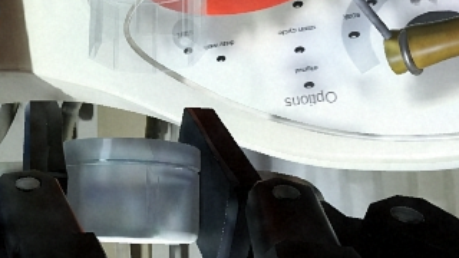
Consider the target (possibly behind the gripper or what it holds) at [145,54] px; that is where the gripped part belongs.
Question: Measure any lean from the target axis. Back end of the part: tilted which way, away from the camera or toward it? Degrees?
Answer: Away from the camera, 4°

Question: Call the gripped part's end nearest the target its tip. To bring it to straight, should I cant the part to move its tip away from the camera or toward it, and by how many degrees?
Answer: Tip away from the camera, 4°

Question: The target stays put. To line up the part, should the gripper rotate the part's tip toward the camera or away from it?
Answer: Rotate the tip 4° away from the camera.

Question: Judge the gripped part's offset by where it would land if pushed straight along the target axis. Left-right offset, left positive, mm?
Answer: 3.9 mm

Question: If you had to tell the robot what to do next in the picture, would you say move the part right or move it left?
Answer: I'd say move it right.

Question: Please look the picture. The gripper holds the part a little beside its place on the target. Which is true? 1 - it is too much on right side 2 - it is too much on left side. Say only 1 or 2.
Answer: 2

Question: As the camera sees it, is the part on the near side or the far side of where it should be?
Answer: the near side

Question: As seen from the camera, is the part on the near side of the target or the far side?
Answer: near

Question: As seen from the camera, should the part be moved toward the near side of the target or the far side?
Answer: far
